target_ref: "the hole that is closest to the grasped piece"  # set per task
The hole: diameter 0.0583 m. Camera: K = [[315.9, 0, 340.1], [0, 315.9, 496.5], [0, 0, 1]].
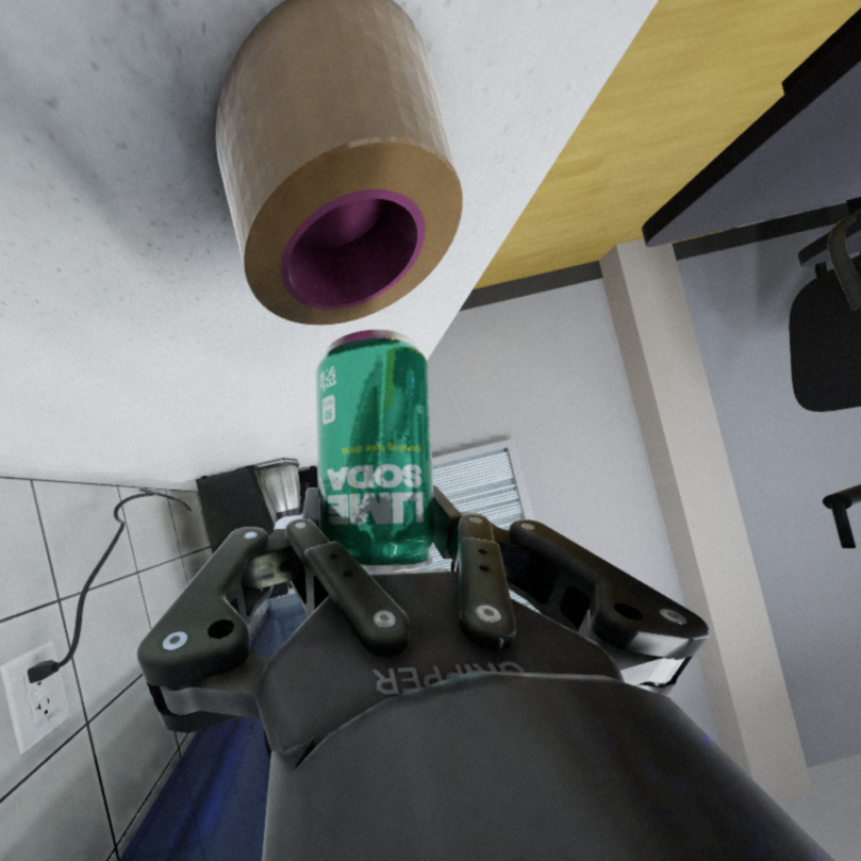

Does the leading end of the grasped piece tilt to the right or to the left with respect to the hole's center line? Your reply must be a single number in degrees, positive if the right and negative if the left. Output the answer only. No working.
+11
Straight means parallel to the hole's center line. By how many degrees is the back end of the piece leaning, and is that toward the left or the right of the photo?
11°, toward the left.
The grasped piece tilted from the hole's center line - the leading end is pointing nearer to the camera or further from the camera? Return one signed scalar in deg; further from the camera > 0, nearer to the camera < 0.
+4
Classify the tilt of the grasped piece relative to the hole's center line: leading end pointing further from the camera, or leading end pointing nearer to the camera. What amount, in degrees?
further, 4°
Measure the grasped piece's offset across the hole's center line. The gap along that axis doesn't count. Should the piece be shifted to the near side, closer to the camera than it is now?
Yes
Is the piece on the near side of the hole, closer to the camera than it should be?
No
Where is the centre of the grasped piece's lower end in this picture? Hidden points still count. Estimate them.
[369, 354]
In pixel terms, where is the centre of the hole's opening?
[352, 262]
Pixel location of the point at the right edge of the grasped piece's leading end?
[416, 348]
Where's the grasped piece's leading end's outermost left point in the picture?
[325, 360]
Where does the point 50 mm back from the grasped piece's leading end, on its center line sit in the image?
[373, 450]
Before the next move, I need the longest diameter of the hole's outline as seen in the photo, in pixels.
138 px
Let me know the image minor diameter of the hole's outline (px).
94 px
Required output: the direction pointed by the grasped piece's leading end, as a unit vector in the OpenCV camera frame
[-0.03, -1.00, 0.04]
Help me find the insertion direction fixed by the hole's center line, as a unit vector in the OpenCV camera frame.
[-0.24, -0.97, 0.01]
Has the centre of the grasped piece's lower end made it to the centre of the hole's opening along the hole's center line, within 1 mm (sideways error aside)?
no
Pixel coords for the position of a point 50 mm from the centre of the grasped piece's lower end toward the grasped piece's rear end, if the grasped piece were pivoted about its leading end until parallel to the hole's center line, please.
[392, 448]
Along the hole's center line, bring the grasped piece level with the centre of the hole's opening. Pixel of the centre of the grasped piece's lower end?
[354, 293]
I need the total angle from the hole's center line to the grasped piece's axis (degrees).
12°
